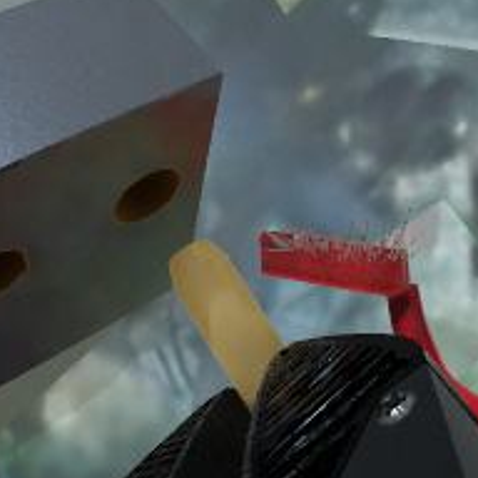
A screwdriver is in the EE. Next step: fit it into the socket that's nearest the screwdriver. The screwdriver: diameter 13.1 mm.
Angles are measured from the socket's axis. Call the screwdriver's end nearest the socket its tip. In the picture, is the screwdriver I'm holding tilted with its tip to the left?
No

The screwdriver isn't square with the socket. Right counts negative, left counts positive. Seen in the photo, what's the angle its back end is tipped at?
6°

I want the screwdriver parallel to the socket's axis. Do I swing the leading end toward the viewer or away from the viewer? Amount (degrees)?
away, 3°

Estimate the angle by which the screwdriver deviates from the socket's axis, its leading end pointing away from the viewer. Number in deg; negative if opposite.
-3

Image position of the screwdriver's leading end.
(189,252)

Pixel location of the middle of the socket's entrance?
(148,196)

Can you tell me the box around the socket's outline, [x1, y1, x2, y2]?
[114, 169, 180, 222]

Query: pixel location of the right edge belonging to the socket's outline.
(179,173)

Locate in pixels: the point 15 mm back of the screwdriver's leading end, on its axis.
(225,312)

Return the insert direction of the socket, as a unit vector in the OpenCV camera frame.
[-0.62, -0.70, 0.35]

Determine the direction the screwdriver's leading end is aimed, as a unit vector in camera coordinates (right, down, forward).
[-0.54, -0.78, 0.32]

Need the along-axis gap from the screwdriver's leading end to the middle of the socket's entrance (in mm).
16.7 mm

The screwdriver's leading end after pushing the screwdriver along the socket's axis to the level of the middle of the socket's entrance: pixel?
(147,196)

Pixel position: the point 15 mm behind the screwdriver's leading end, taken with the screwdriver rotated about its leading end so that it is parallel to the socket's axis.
(230,307)

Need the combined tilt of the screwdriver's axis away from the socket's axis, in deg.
7°
